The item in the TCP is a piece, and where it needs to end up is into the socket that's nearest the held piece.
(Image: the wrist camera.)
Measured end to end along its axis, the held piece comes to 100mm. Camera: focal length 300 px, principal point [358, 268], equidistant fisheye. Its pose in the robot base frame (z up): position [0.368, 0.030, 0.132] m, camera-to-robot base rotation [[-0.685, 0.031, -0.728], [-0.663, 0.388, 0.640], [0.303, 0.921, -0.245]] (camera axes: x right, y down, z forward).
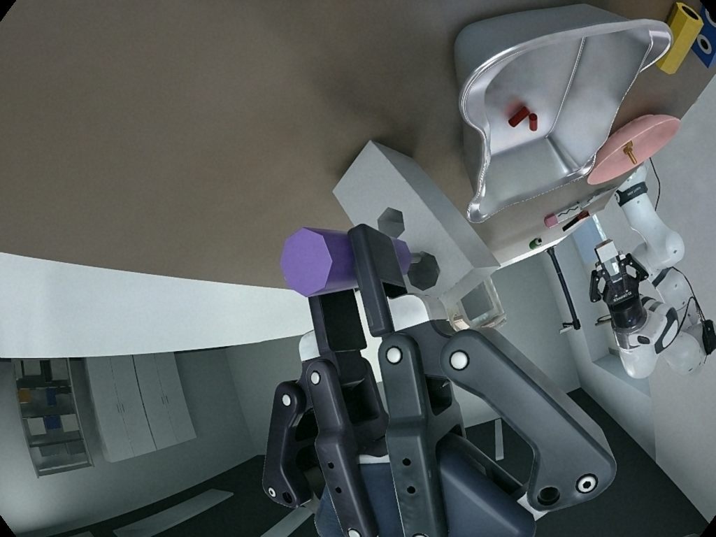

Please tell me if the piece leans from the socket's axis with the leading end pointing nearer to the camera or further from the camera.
Further
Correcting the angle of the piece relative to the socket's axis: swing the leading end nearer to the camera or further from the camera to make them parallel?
Nearer
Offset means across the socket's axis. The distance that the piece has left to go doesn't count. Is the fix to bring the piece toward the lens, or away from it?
Toward the lens, 1 mm.
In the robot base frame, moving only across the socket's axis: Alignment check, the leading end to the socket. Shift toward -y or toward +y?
+y
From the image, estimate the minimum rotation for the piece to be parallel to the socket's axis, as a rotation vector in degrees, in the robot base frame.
[0, 5, 11]
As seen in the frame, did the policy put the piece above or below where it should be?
Above
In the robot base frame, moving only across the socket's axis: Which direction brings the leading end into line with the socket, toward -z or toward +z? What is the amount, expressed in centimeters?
0.8 cm +z
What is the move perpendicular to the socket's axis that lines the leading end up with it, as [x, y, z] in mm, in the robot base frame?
[0.0, 1.6, 8.0]
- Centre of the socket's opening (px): [422, 270]
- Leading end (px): [417, 257]
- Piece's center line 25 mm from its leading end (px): [400, 258]
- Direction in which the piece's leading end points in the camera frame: [0.52, -0.05, 0.85]
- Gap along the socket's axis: 0.3 cm
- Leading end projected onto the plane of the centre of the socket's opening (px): [419, 257]
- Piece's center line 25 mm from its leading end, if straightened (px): [392, 257]
